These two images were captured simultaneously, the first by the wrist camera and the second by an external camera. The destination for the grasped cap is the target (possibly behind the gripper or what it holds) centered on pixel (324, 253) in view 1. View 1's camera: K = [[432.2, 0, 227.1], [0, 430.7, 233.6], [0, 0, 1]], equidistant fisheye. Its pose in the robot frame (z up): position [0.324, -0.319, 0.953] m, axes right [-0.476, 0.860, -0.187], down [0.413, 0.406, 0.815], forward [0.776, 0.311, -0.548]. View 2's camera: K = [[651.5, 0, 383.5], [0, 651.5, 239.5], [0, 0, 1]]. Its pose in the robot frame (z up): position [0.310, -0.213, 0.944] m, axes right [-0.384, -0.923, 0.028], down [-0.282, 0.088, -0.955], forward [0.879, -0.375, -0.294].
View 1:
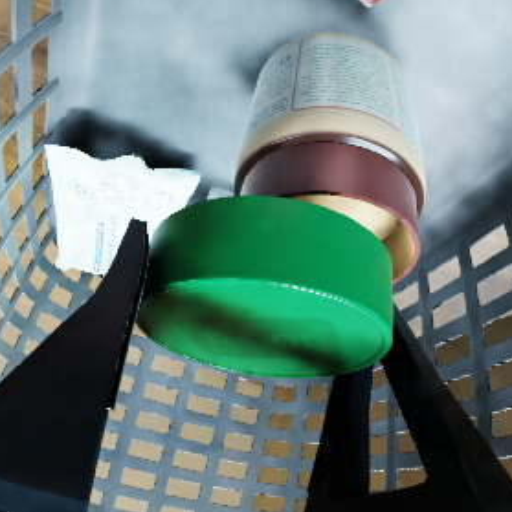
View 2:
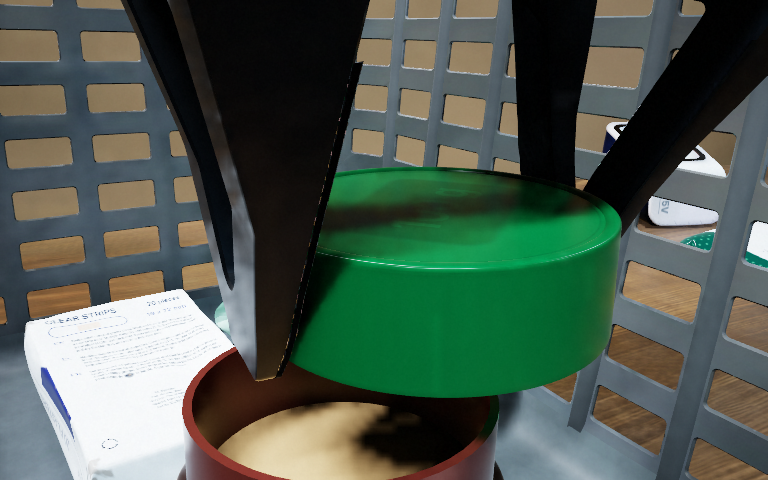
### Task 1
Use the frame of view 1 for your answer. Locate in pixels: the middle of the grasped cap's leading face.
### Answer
(269, 273)
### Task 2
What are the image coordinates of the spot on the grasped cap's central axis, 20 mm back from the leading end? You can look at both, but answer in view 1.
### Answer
(260, 340)
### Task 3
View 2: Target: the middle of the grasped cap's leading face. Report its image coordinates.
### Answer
(430, 304)
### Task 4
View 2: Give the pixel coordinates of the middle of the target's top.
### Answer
(343, 388)
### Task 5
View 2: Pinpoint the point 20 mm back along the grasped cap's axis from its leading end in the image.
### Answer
(433, 206)
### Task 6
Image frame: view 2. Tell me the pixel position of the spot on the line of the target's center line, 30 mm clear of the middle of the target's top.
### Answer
(344, 238)
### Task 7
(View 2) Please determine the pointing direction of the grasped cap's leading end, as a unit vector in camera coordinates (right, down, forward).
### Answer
[-0.01, 0.95, 0.32]
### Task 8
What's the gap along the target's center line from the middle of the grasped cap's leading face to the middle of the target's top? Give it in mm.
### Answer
14.7 mm
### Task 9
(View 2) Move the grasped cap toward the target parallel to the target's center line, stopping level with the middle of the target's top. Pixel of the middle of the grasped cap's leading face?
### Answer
(427, 371)
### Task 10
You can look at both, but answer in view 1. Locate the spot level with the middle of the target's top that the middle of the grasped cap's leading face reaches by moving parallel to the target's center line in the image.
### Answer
(275, 230)
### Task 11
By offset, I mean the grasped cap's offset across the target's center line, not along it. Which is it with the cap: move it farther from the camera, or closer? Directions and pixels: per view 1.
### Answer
Move it farther from the camera, 9.5 mm.
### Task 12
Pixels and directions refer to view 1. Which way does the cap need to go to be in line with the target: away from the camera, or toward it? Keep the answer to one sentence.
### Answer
It needs to go away from the camera.
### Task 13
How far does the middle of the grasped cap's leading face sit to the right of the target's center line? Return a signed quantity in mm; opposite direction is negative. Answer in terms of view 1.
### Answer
-15.6
